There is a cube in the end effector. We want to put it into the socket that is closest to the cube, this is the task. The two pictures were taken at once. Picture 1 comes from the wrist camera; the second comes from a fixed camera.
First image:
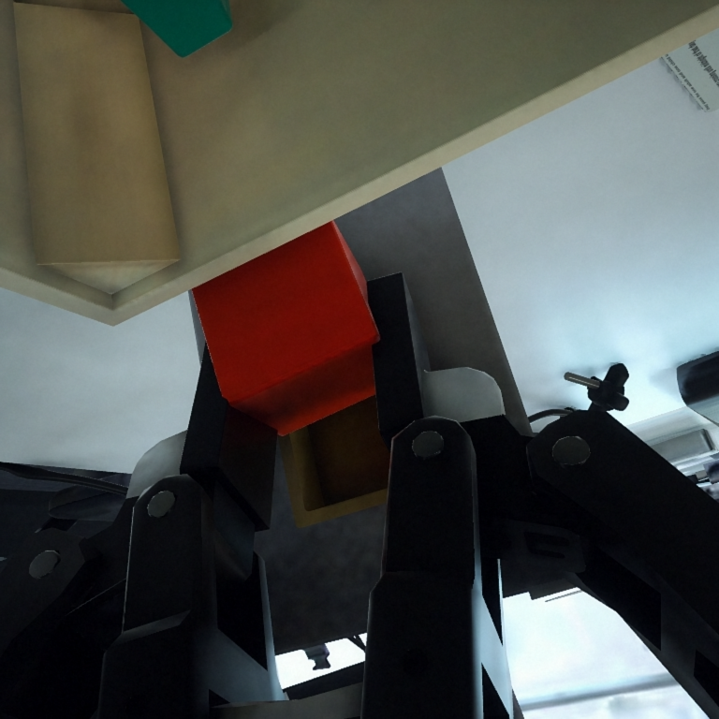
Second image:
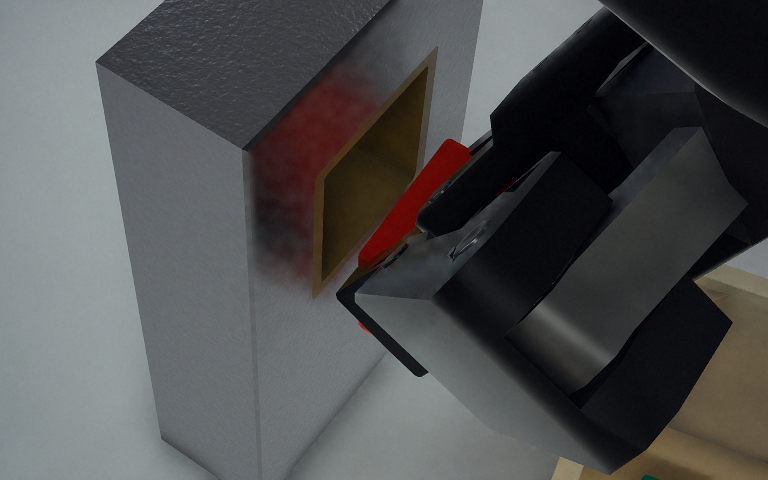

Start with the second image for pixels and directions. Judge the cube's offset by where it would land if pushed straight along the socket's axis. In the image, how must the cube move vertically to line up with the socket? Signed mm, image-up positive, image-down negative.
+6 mm

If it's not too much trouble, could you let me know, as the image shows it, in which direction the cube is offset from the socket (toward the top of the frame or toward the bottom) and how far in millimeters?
Toward the bottom of the frame, 6 mm

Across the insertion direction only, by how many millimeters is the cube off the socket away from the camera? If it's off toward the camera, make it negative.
+15 mm

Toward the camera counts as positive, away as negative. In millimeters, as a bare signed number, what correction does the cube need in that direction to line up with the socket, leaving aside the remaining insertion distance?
15

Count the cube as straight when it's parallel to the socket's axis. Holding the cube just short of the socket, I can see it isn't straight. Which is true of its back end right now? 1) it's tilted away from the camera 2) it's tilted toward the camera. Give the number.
1
